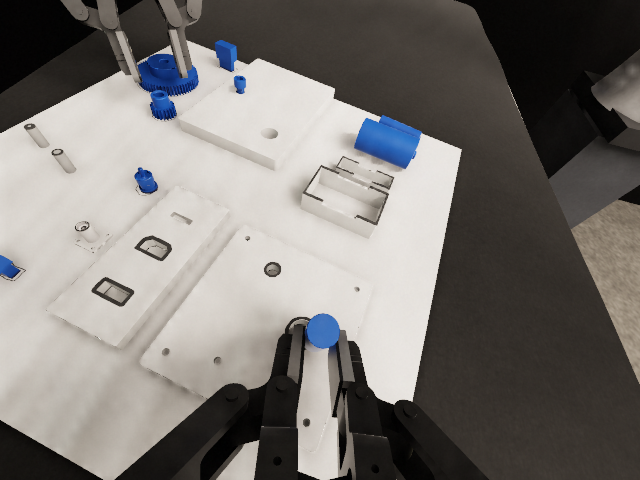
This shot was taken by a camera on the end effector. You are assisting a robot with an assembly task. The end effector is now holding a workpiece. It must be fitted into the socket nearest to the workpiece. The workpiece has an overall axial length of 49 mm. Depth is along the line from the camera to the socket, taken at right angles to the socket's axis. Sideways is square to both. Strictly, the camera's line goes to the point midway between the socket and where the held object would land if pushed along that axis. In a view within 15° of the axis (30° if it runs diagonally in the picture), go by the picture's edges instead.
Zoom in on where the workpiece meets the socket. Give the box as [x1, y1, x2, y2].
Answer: [260, 280, 360, 380]
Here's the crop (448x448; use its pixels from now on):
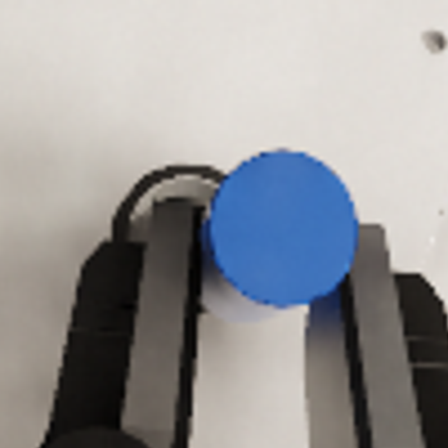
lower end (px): (244, 263)
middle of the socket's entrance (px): (189, 236)
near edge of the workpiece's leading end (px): (218, 317)
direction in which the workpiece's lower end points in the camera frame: [-0.10, 0.40, 0.91]
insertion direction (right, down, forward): [-0.16, 0.54, 0.82]
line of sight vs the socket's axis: 16.3 degrees
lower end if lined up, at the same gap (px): (191, 230)
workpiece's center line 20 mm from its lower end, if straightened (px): (267, 222)
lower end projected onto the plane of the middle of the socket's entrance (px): (240, 269)
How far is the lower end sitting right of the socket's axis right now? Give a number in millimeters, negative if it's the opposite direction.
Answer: 8.6
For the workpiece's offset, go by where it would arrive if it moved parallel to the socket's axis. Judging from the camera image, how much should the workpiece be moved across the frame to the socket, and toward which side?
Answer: 8.6 mm toward the left
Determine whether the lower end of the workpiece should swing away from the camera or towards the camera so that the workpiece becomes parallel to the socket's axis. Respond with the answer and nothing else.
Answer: towards
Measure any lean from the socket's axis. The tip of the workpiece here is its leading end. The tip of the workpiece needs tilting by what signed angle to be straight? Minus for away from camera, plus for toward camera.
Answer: +10.3°
